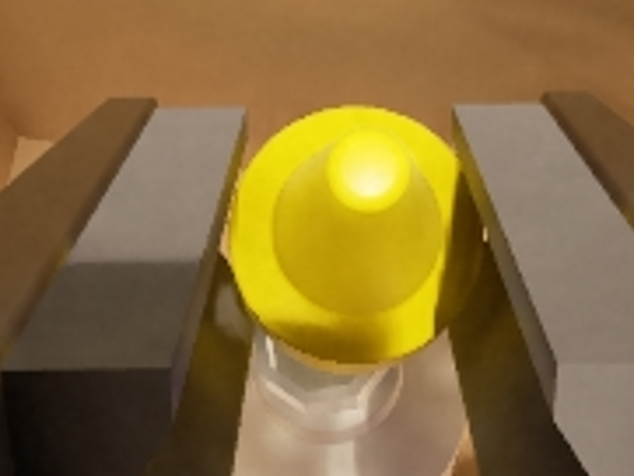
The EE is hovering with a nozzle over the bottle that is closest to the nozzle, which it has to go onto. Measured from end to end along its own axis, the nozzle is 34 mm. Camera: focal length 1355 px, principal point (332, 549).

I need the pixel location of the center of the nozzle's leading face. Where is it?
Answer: (351, 258)
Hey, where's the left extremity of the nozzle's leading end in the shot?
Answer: (235, 259)
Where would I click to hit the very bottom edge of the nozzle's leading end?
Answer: (351, 375)
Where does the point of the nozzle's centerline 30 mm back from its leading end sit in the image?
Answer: (366, 181)
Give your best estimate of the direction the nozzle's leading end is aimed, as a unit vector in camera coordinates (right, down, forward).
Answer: [-0.02, -0.05, 1.00]
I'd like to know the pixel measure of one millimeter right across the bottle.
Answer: 9.1
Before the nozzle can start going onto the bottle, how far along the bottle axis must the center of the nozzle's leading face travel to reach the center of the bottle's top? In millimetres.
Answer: Unclear from nearly end-on: probably 18 to 34 mm. A look from the side would help.
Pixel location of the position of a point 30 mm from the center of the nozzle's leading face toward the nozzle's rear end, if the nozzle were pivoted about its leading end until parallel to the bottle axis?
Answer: (332, 128)
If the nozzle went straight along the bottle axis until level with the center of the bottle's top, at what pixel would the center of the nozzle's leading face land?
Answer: (364, 338)
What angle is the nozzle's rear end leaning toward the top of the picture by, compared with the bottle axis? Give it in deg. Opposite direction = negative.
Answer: -7
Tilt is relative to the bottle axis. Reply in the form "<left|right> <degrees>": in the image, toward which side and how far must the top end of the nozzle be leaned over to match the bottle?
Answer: left 4
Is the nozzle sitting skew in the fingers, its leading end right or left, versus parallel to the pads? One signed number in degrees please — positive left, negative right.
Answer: 1
